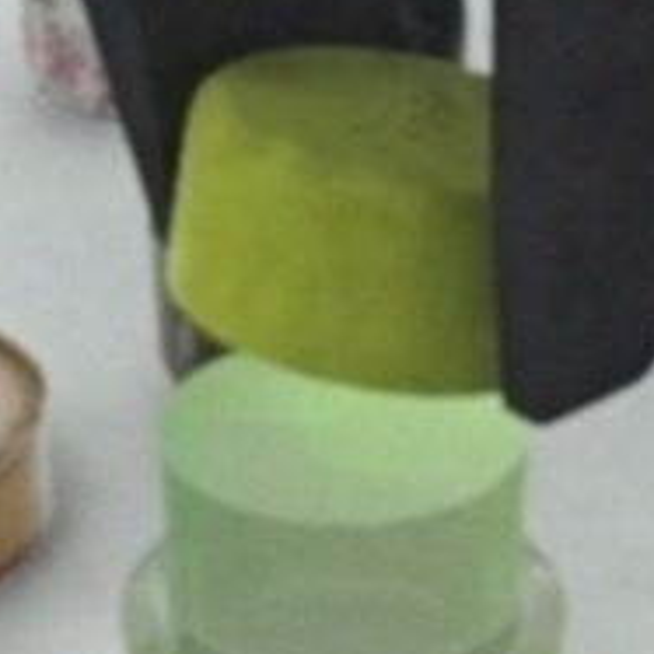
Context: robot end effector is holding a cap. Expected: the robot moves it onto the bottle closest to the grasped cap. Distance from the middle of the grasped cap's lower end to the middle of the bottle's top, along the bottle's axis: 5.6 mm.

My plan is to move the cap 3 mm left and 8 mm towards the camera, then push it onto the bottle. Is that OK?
Not yet. Tilt the cap's back end 9 degrees left and 3 degrees towards the camera, pivoting on its leading end. Then make that move, and push it straight on.
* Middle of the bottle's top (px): (344, 422)
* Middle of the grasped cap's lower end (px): (379, 297)
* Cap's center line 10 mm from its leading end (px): (402, 167)
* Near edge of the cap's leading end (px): (383, 393)
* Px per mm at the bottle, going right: 14.4
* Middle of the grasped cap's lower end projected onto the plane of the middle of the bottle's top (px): (379, 366)
